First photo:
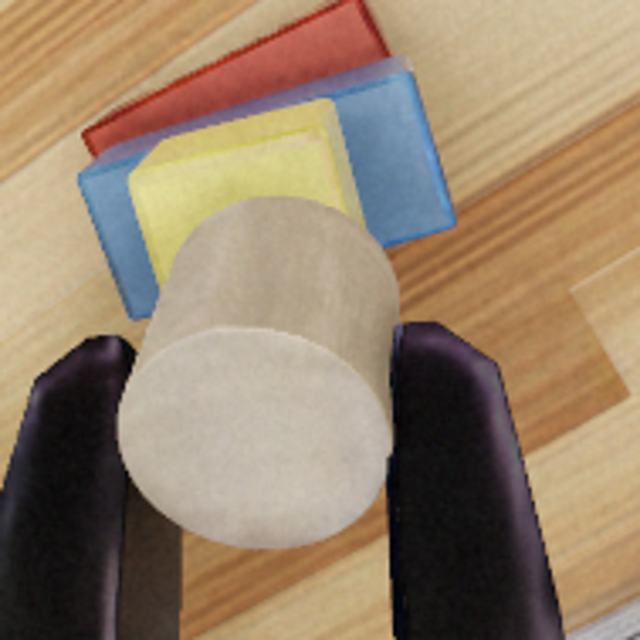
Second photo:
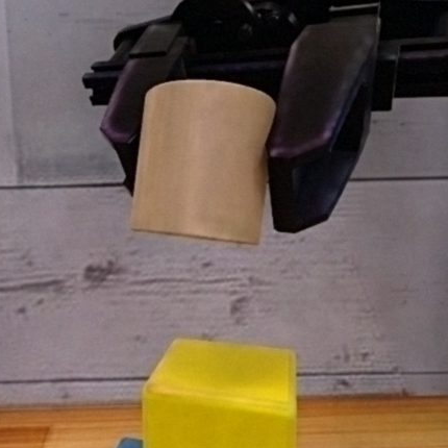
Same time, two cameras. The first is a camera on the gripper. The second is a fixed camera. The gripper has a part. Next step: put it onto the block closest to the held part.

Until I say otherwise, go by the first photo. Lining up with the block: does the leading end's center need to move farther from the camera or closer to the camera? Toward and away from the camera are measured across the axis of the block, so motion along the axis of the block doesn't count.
farther
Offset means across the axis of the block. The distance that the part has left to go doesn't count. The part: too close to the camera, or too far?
Too close
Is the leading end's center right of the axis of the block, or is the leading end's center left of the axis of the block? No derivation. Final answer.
right
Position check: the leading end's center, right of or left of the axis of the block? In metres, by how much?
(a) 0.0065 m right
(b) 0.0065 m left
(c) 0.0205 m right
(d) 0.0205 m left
a
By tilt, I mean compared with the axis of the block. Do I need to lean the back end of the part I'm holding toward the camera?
Yes.
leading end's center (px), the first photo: (283, 299)
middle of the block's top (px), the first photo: (249, 244)
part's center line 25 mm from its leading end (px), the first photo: (258, 419)
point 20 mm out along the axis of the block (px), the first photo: (233, 285)
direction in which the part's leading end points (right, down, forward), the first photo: [0.10, -0.55, 0.83]
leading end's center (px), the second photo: (193, 237)
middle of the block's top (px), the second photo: (224, 365)
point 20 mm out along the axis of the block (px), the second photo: (225, 277)
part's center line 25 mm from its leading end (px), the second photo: (206, 124)
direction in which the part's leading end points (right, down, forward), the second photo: [-0.12, 0.99, -0.01]
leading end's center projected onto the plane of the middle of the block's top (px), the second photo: (193, 360)
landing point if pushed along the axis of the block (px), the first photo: (298, 239)
